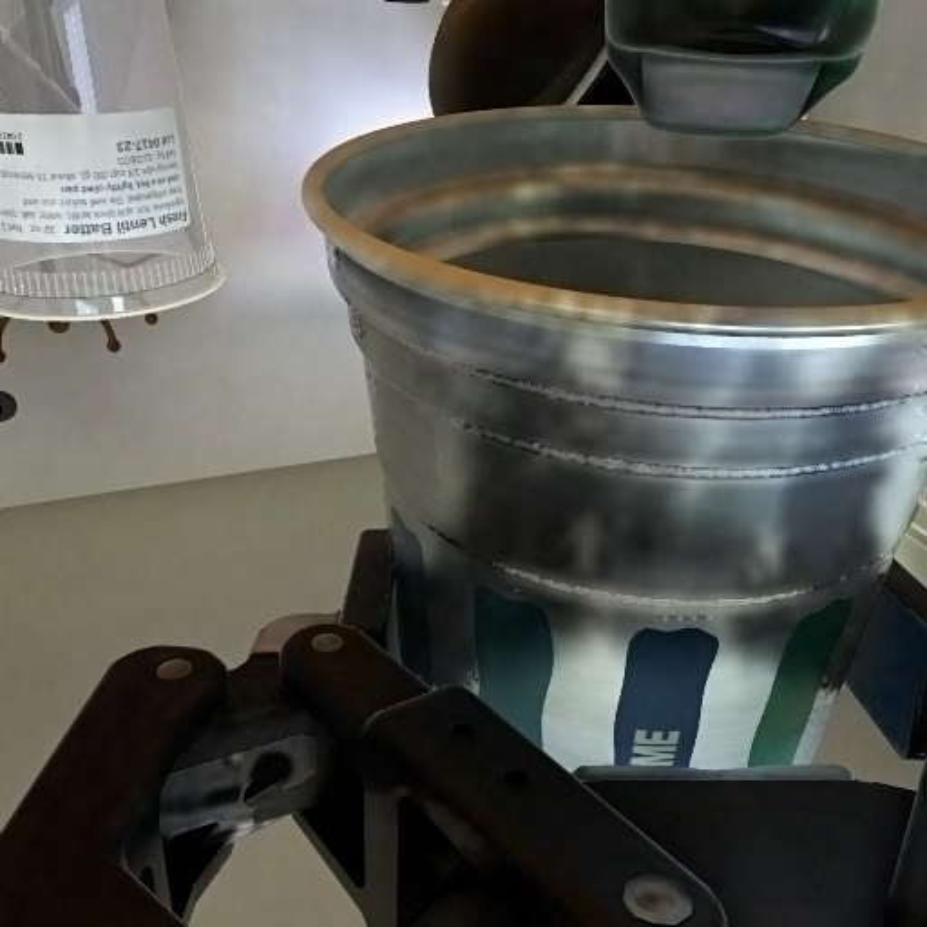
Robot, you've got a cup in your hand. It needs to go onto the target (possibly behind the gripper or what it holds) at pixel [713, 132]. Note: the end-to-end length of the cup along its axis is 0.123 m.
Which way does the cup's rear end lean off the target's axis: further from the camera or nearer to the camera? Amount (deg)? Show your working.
Leading end at (671, 171)
50 mm back along its center line: (628, 490)
If it were straight, that would be at (630, 501)
The difference has a component of 10.3 px further from the camera
At about 3.07 px/mm, that's 10.3 / 3.07 = 3.4 mm
Its rear end leans asin(3.4 / 50) = 4° that way, so its leading end points nearer to the camera
Answer: 4 degrees further
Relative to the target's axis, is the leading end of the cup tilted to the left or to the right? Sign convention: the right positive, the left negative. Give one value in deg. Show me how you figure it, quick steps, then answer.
Leading end at (671, 171)
50 mm back along its center line: (628, 490)
If it were straight, that would be at (630, 501)
The difference has a component of 3.5 px to the left
At about 6.42 px/mm, that's 3.5 / 6.42 = 0.5 mm
Its rear end leans asin(0.5 / 50) = 1° that way, so its leading end points to the right
Answer: 1
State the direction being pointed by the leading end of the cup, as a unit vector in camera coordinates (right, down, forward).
[0.02, -0.85, -0.53]
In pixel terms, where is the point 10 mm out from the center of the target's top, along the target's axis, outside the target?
(701, 213)
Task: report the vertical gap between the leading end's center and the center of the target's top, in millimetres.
5.5
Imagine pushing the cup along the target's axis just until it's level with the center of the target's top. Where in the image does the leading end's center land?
(677, 127)
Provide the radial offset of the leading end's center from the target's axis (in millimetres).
5.5
